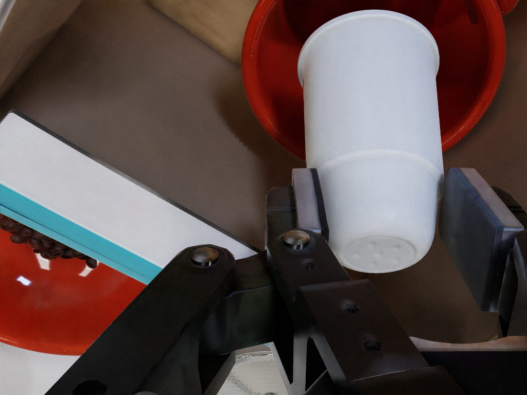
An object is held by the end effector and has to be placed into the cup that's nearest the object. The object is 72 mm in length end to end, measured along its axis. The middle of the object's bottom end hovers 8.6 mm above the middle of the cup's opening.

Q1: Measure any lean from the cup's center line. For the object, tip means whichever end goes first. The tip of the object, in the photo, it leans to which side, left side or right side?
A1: right
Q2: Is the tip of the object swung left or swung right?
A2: It's swung right.
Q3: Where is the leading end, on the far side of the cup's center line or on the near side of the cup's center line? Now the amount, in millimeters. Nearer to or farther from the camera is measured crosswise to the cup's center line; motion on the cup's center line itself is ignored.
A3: near side, 8 mm
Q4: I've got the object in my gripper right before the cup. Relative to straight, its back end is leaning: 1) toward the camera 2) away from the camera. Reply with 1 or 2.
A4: 2
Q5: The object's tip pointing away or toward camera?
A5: toward
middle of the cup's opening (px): [370, 71]
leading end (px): [367, 62]
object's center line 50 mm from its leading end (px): [373, 186]
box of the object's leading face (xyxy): [297, 6, 438, 109]
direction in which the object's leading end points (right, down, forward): [0.05, -0.83, 0.56]
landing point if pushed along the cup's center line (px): [365, 51]
